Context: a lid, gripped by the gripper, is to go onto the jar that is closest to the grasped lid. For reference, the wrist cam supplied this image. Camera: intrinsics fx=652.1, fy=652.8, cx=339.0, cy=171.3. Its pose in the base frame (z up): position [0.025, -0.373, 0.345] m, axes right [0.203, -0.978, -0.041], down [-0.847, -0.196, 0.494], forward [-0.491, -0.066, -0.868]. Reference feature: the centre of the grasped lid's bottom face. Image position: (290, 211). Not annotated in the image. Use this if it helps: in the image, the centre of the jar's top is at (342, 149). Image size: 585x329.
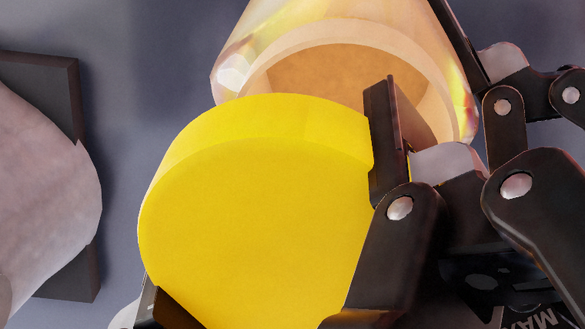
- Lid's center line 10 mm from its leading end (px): (284, 241)
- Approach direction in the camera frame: [0.04, -0.49, 0.87]
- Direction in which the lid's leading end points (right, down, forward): [0.05, -0.57, 0.82]
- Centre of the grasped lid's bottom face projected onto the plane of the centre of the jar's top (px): (296, 181)
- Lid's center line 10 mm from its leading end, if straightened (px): (285, 237)
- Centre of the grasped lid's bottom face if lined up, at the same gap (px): (340, 177)
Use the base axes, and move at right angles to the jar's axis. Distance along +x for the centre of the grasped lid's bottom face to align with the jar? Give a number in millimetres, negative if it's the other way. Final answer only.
10.8
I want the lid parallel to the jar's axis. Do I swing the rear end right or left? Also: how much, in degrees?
0°
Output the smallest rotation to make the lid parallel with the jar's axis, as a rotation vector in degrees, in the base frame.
[0, 5, 0]
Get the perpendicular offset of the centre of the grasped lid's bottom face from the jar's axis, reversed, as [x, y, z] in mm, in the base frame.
[10.8, -9.1, 0.0]
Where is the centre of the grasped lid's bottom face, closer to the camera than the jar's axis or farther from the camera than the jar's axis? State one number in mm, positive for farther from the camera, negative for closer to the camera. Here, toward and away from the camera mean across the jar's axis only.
10.2
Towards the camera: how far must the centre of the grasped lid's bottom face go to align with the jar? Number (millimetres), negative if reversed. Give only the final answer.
10.2
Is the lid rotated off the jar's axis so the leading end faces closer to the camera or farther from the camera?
Closer
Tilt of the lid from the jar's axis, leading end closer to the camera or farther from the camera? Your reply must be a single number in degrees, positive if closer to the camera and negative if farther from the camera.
5
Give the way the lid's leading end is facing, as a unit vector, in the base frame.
[0.10, 0.01, -1.00]
